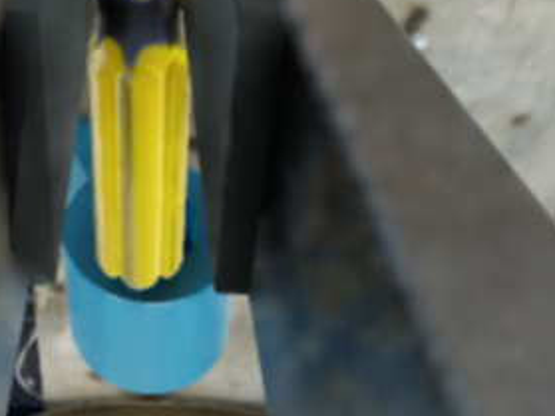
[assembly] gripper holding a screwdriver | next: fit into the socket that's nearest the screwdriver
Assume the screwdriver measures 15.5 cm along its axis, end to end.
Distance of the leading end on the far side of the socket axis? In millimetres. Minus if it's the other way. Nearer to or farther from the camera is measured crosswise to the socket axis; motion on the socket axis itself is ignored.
-11.0
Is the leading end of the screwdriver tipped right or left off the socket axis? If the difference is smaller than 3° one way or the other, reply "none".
none
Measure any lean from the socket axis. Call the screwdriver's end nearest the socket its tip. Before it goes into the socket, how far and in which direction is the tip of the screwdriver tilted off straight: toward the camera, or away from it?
2.7° toward the camera
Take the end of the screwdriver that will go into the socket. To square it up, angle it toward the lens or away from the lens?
Away from the lens
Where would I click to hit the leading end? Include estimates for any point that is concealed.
(139, 256)
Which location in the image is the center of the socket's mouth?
(149, 223)
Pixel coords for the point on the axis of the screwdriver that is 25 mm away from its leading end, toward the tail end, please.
(138, 157)
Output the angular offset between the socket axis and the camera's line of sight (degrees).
39.9
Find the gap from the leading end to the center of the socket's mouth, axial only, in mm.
3.6
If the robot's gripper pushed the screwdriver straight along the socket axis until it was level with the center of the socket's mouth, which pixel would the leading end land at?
(139, 268)
